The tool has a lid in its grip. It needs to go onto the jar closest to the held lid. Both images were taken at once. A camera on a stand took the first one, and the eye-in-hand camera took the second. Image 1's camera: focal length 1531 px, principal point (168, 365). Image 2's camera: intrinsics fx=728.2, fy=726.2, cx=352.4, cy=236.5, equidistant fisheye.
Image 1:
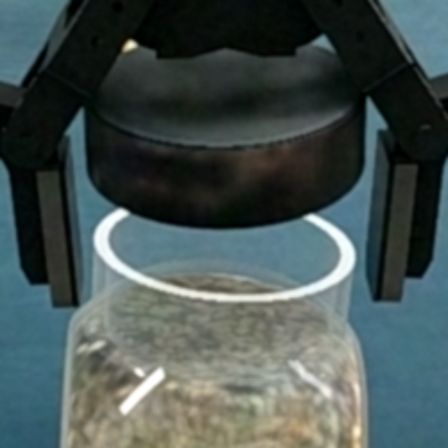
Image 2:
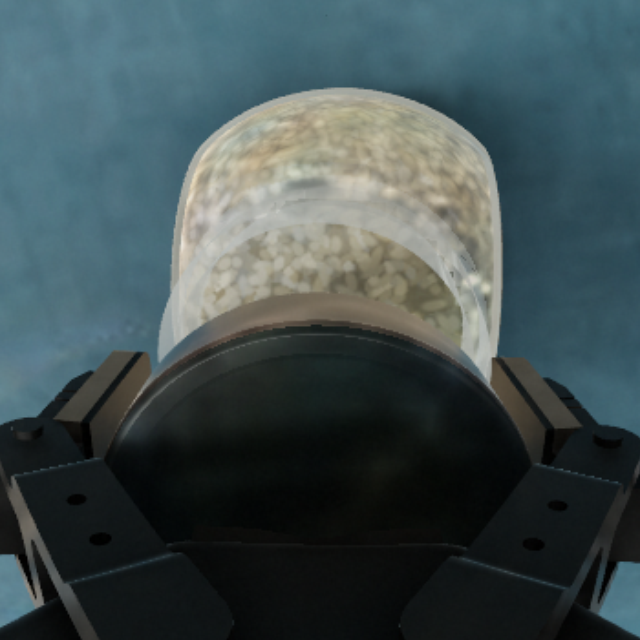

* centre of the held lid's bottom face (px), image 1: (225, 162)
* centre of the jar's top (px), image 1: (224, 244)
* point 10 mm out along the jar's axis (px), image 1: (227, 204)
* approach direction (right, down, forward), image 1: [-0.06, 0.88, 0.47]
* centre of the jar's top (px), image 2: (322, 371)
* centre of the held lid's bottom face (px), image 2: (317, 481)
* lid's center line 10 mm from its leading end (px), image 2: (317, 509)
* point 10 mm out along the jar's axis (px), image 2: (317, 396)
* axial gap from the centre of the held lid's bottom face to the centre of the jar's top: 15 mm
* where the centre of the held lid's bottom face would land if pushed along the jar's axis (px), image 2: (324, 439)
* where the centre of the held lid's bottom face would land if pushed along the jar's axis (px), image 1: (220, 220)

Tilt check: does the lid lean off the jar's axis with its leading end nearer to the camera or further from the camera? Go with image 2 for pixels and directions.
further

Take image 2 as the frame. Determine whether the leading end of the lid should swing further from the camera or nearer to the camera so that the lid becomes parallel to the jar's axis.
nearer

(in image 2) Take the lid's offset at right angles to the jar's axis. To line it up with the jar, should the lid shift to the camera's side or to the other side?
the camera's side

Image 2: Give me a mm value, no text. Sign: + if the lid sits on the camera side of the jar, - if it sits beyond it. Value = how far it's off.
-14

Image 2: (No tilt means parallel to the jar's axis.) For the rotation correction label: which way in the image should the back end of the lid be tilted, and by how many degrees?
Left, 4°

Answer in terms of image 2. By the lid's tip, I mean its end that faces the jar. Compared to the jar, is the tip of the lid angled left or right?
Left.
